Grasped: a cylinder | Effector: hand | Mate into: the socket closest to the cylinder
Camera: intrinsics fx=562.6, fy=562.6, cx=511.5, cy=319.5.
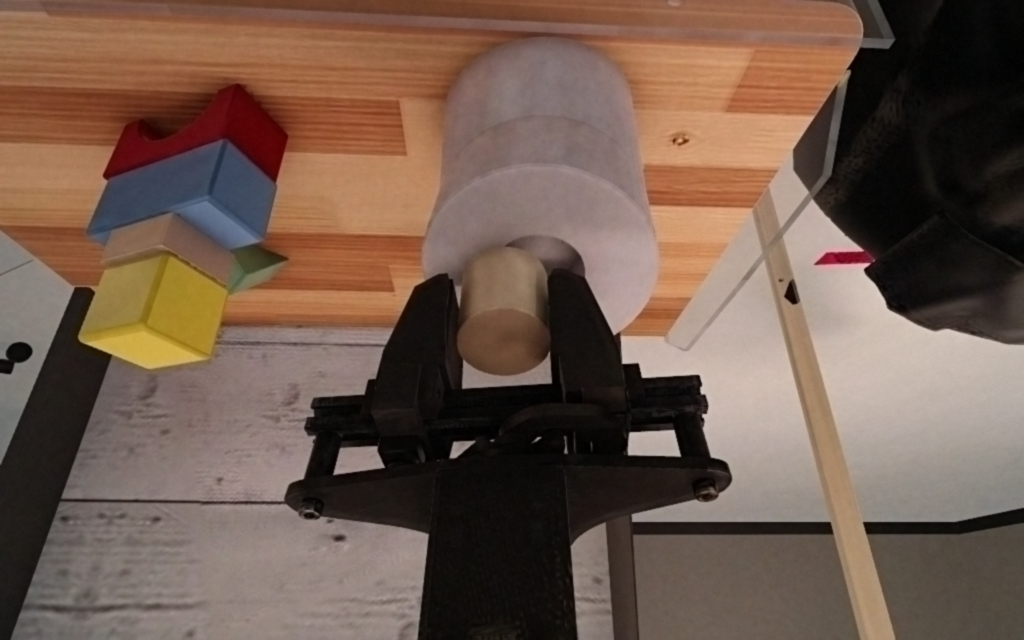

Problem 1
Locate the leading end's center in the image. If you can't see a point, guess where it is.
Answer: (505,280)
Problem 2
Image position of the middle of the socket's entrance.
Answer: (538,273)
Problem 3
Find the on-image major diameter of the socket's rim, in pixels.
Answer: 93 px
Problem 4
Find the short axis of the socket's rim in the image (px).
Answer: 74 px
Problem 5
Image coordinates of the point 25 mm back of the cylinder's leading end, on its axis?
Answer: (504,333)
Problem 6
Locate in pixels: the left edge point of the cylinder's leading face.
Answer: (462,278)
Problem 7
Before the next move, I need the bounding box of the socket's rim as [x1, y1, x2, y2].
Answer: [492, 234, 584, 308]
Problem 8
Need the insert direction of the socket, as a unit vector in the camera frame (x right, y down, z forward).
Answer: [0.07, -0.67, 0.74]
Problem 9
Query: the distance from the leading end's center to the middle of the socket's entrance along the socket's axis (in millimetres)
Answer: 1 mm
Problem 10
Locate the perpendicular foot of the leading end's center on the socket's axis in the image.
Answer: (538,276)
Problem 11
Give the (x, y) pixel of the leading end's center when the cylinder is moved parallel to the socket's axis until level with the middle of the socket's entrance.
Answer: (505,278)
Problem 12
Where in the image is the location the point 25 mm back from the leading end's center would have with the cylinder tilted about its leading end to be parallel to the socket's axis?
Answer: (498,333)
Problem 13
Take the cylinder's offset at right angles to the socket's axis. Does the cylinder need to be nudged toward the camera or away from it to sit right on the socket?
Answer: Toward it
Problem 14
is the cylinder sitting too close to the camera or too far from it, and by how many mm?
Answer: too far from the camera, 3 mm
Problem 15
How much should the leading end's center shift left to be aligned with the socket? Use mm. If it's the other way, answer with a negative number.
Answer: -11
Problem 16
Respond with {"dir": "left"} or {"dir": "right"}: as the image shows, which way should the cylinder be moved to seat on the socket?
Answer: {"dir": "right"}
